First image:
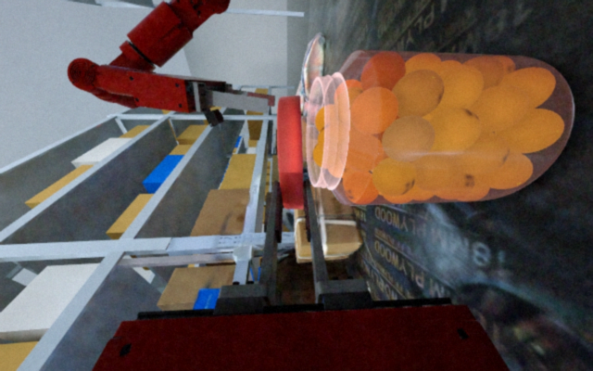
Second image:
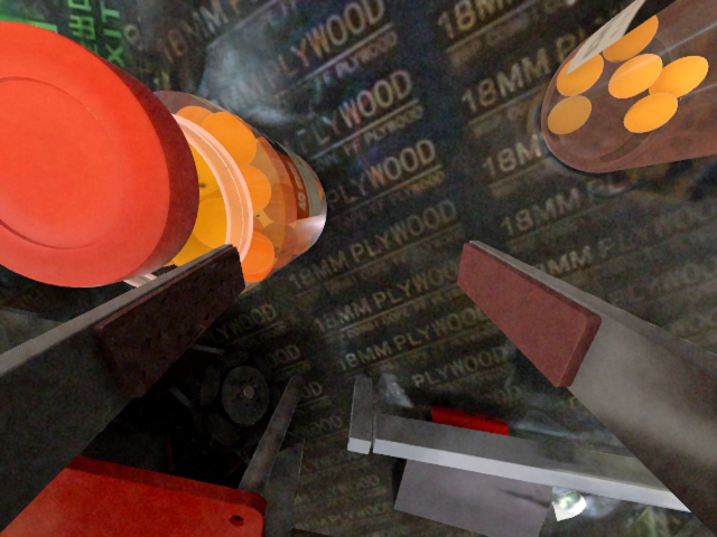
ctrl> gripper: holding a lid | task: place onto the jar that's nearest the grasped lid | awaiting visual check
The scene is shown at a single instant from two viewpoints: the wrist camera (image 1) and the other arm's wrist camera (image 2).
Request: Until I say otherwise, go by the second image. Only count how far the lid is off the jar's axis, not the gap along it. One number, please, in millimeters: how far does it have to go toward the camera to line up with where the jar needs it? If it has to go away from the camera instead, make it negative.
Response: +13.5 mm
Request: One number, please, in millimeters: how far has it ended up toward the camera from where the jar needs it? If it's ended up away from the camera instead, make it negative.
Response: -13.5 mm
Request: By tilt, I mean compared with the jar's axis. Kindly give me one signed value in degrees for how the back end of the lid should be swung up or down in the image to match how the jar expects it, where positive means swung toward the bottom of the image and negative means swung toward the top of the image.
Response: +3°
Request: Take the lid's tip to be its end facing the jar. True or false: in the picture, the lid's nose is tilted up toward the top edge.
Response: False
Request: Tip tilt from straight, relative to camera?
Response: 4° away from the camera.
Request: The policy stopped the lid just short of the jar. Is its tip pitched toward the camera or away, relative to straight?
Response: Its tip is pitched away from the camera.
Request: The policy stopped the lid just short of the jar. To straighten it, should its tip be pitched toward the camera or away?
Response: Its tip should be pitched toward the camera.
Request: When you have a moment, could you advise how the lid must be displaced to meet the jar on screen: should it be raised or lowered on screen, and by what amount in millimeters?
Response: Lowered, 18.7 mm
